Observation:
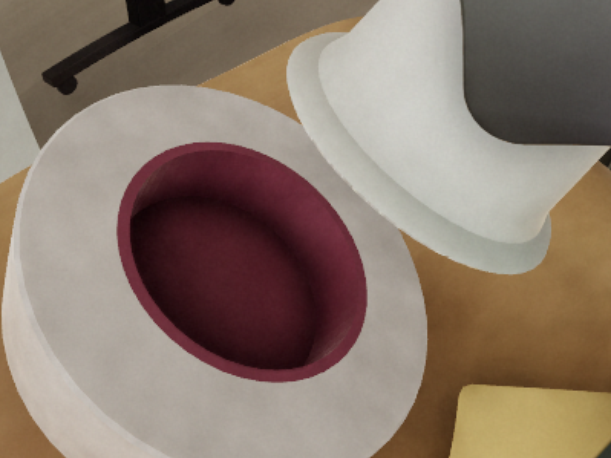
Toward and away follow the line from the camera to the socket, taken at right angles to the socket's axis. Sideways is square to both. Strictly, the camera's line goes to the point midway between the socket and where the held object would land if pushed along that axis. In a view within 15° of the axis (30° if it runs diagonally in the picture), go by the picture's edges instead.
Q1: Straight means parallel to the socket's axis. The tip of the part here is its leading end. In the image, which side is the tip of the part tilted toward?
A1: Right
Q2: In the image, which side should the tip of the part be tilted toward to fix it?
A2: Left
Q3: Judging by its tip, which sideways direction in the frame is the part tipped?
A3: Right
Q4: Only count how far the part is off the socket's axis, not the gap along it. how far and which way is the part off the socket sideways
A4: 6 mm right
